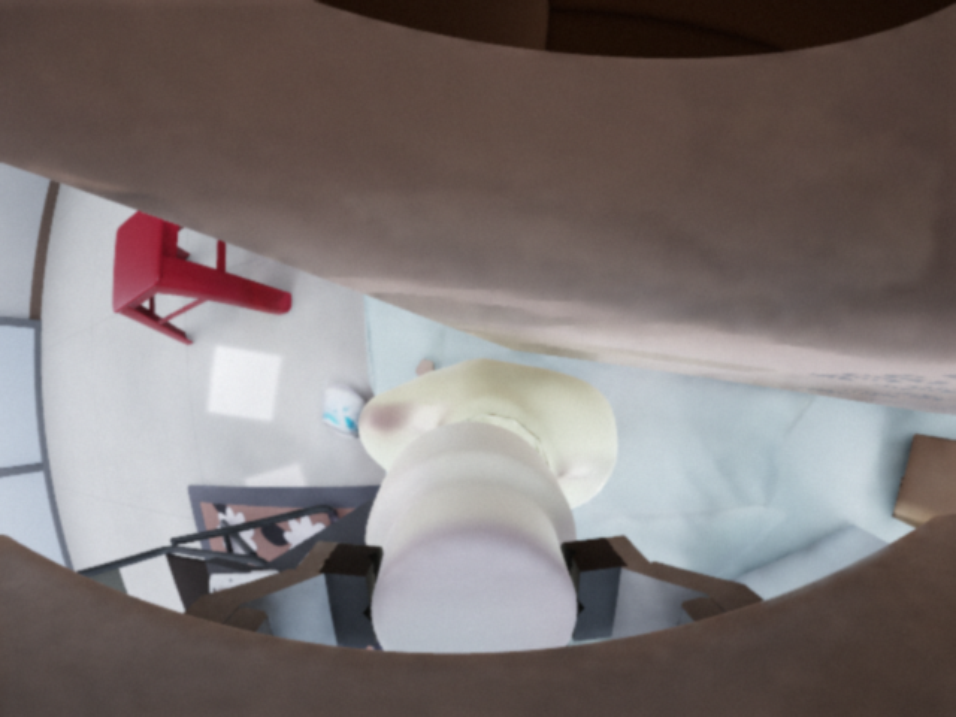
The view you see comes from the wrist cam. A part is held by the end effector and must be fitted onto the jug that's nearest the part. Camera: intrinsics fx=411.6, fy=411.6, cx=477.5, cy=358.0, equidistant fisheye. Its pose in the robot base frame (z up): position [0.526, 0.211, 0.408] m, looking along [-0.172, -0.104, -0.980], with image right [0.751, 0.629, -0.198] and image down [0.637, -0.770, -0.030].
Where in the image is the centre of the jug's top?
(488, 473)

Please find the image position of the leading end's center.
(469, 504)

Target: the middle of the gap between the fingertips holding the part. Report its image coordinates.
(472, 570)

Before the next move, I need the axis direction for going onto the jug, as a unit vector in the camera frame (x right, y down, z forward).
[0.20, 0.03, 0.98]

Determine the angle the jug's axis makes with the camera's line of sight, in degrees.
17°

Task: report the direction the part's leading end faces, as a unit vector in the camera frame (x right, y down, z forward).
[-0.03, 0.00, 1.00]

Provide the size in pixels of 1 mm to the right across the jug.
2.3

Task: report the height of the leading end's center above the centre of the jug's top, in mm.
39.8 mm

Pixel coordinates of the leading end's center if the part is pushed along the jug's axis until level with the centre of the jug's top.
(490, 475)

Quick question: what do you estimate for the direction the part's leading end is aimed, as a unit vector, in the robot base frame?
[-0.20, -0.12, -0.97]

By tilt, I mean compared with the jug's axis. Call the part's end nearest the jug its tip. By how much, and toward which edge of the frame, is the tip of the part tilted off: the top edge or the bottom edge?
2° toward the top edge

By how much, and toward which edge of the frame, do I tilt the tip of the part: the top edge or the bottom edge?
2° toward the bottom edge

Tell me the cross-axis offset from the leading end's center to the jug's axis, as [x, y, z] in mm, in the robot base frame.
[-1.1, 0.4, 0.0]

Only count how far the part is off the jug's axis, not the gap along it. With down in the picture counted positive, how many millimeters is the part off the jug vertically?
1.0 mm

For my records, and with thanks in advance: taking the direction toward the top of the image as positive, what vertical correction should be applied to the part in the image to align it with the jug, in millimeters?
+1.0 mm
